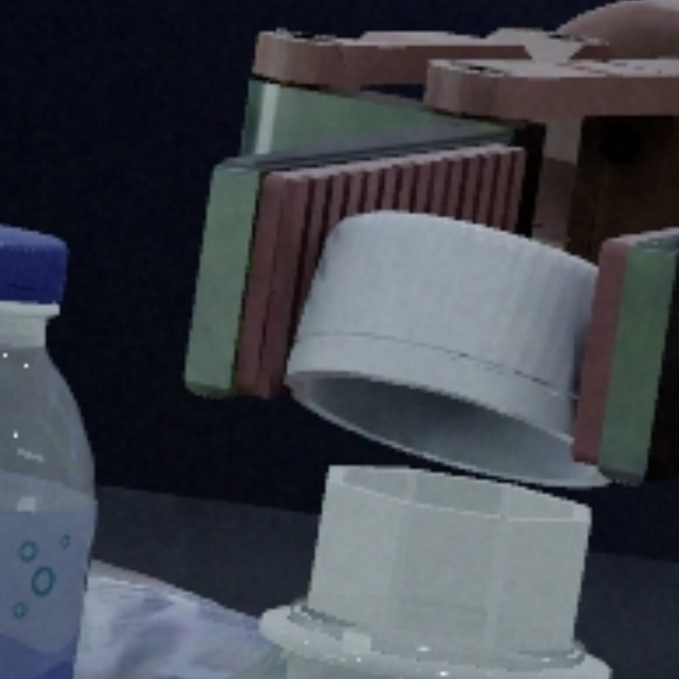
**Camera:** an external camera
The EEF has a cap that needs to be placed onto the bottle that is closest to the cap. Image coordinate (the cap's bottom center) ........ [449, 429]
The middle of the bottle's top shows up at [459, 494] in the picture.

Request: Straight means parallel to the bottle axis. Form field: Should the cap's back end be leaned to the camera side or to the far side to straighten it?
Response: The back end should be leaned 19° to the camera side.
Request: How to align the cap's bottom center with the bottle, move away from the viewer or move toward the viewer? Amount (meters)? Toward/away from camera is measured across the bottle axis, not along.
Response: Unclear from this view: probably between 0.0010 m toward and 0.0090 m away. A closer look or another angle would help.
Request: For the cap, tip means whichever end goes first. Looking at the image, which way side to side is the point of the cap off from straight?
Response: Left
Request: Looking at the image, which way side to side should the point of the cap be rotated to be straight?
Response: Right
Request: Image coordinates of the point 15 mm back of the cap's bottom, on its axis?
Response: [495, 268]
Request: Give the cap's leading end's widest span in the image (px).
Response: 346 px
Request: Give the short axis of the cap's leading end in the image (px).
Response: 71 px
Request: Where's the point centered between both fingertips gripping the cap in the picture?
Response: [436, 319]
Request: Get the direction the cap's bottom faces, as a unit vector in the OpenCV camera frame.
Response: [-0.28, 0.93, -0.25]
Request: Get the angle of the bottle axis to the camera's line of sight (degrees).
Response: 82 degrees
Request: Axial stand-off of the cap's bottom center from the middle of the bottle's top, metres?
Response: 0.0060 m
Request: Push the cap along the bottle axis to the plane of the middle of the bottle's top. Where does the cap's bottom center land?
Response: [438, 496]
